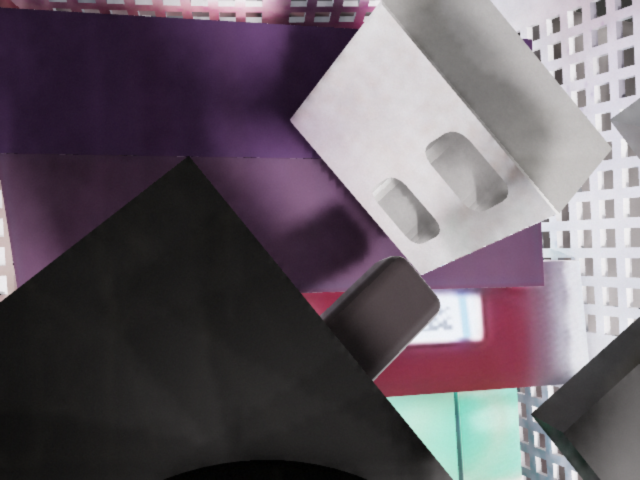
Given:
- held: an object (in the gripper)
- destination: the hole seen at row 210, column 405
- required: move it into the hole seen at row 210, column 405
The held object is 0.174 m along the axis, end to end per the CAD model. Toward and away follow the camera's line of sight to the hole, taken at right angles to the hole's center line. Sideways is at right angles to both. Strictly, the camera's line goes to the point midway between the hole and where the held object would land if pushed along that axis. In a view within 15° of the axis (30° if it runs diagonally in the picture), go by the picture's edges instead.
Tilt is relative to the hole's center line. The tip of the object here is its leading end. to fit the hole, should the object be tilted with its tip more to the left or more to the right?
left

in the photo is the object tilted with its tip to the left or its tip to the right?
right

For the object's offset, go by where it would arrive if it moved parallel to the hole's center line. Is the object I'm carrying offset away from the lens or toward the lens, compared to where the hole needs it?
It's offset away from the lens.

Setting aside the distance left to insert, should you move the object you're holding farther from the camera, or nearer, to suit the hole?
Nearer

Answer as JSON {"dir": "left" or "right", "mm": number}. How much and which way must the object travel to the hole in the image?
{"dir": "left", "mm": 17}

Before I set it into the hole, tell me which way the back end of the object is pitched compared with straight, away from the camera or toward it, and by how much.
Away from the camera by 1.9°

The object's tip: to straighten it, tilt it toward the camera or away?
Away, by 1.9°.
